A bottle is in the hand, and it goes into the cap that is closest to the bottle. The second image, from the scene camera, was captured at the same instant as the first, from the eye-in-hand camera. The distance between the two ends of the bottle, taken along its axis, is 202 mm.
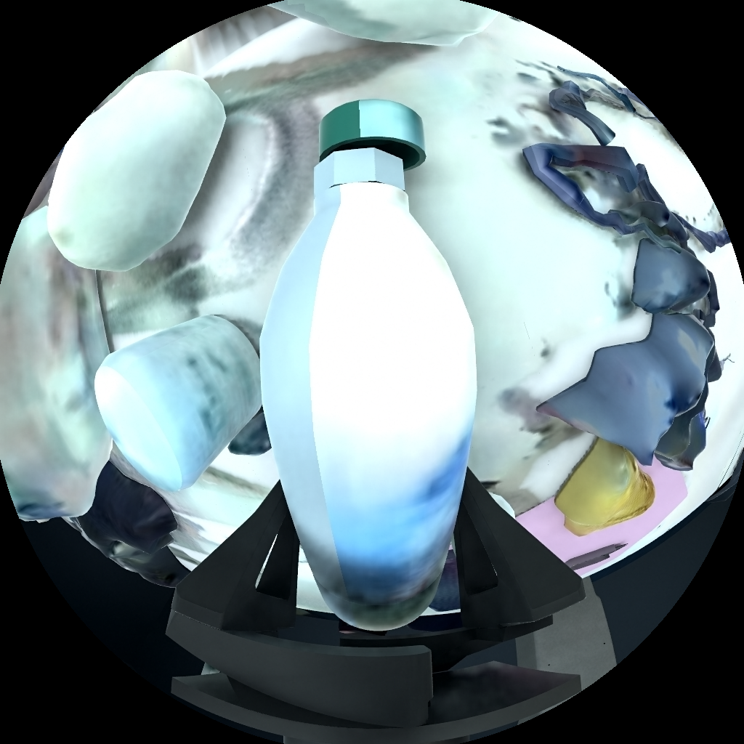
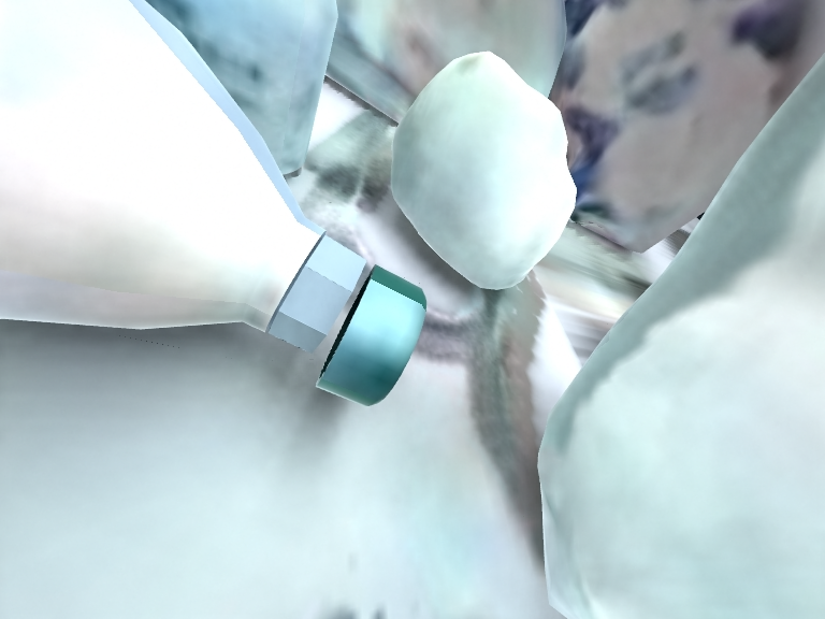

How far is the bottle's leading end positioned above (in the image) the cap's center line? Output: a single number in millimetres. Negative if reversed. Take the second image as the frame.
3.9
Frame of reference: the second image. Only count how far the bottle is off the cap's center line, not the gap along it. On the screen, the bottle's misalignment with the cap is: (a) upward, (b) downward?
(a) upward
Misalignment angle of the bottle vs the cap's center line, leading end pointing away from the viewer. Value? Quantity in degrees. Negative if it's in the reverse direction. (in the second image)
6
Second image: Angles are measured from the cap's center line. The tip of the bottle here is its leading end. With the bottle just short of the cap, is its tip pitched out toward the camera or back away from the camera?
Back away from the camera
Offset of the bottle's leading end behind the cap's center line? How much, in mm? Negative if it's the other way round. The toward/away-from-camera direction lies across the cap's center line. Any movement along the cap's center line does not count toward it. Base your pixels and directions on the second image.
1.9
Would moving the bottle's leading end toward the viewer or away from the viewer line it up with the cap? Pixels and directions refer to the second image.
toward
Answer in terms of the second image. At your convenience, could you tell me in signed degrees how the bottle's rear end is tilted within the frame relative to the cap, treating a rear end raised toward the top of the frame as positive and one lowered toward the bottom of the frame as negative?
+3°
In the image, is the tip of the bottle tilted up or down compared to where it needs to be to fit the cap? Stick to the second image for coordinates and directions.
down
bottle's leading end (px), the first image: x=359, y=169
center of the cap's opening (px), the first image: x=372, y=159
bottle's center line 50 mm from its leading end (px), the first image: x=365, y=319
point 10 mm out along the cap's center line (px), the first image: x=374, y=185
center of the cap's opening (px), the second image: x=345, y=323
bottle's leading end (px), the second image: x=339, y=303
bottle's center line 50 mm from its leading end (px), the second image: x=127, y=188
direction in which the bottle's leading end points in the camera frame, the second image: [0.82, 0.48, 0.31]
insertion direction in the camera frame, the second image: [0.87, 0.44, 0.22]
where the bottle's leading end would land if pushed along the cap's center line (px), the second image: x=352, y=309
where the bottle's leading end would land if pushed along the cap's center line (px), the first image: x=359, y=159
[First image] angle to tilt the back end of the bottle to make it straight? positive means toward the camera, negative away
-6°
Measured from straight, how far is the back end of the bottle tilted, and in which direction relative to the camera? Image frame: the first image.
6°, toward the camera
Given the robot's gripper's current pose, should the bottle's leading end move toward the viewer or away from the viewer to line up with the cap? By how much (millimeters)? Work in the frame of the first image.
away, 0.3 mm
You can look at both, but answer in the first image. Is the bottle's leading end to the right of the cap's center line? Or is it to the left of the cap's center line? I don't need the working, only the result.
left
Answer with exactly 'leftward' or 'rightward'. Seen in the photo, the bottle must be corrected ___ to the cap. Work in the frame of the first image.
rightward
